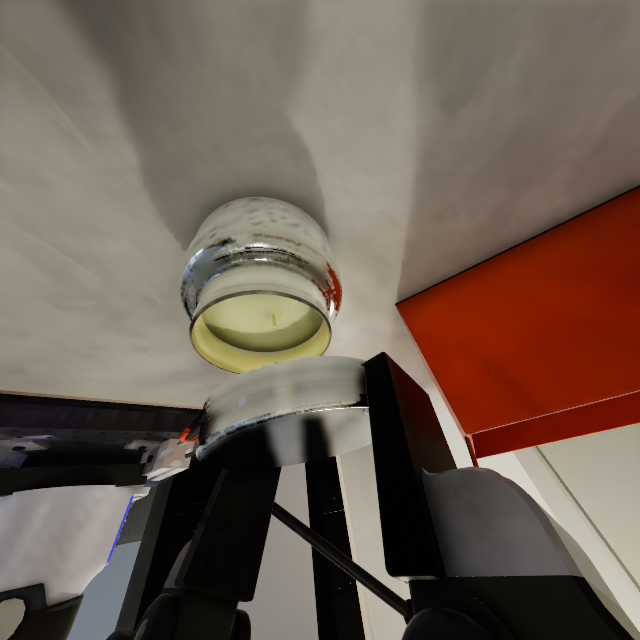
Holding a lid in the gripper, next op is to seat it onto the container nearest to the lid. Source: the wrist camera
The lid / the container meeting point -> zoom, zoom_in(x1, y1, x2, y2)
zoom_in(150, 110, 500, 460)
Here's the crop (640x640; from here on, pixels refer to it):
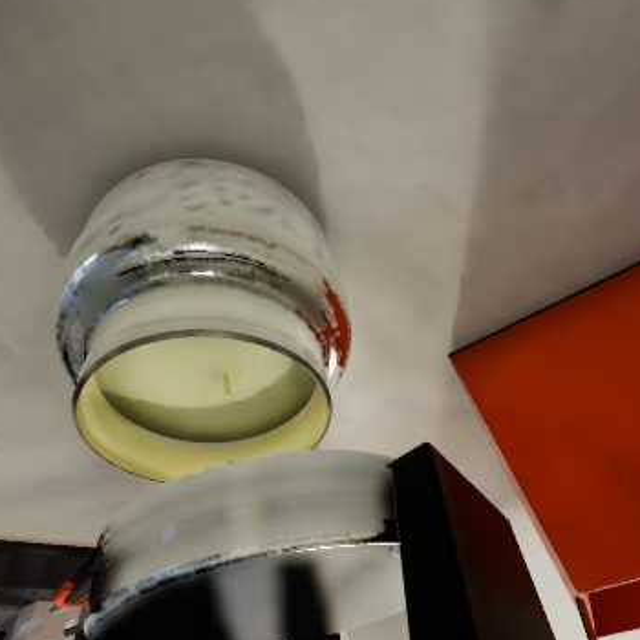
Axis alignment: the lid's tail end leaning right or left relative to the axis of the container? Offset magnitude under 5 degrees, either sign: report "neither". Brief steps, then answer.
Leading end at (280, 538)
10 mm back along its center line: (287, 594)
If it were straight, that would be at (285, 595)
The difference has a component of 1.7 px right
At about 5.64 px/mm, that's 1.7 / 5.64 = 0.3 mm
Its tail end leans asin(0.3 / 10) = 2° that way, so its leading end points left
=> neither
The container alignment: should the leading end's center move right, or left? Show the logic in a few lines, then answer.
Leading end at (280, 538), container at (211, 427)
Gap along the axis ≈ 28.0 mm
Pushed straight on, it lands at (270, 423)
Its miss has a component of 58.7 px right
Scale that way ≈ 4.22 px/mm
Offset = 58.7 / 4.22 = 13.9 mm
=> Left
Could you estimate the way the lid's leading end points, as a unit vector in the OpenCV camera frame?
[-0.17, -0.73, 0.66]
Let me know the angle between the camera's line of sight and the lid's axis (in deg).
70 degrees
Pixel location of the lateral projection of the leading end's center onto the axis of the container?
(207, 547)
